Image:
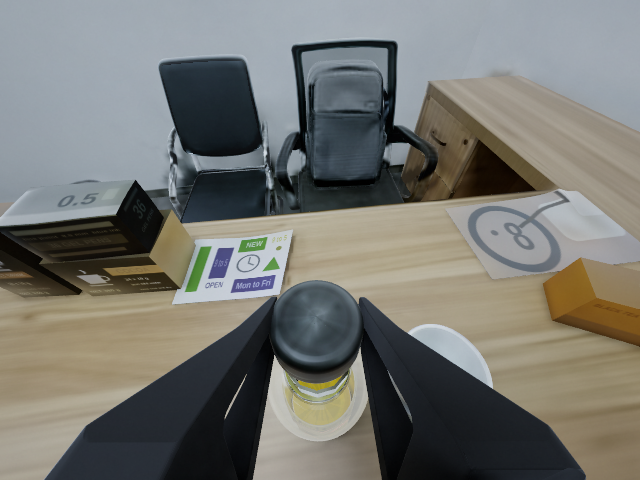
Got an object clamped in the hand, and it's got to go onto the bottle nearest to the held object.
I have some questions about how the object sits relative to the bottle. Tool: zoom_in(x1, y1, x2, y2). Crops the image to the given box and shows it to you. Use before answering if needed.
zoom_in(240, 300, 400, 460)
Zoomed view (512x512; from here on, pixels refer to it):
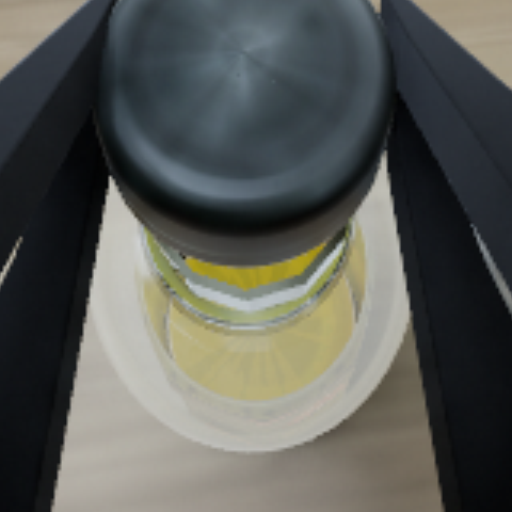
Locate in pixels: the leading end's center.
x=244, y=110
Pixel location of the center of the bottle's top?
x=248, y=172
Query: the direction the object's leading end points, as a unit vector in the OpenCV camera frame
[0.00, 0.71, 0.71]
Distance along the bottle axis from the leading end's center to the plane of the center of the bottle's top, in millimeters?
Hard to tell from nearly end-on: roughly 8 to 23 mm. A side view would help.
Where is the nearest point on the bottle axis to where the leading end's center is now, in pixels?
x=245, y=136
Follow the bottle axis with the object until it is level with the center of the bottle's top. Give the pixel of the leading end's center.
x=247, y=148
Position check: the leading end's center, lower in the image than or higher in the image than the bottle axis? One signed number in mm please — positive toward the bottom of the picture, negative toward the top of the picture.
-4
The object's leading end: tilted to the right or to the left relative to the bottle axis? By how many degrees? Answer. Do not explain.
1 deg left
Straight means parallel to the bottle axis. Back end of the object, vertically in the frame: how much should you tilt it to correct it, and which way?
5°, down
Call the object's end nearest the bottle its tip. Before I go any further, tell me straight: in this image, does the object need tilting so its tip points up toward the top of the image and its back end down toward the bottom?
Yes
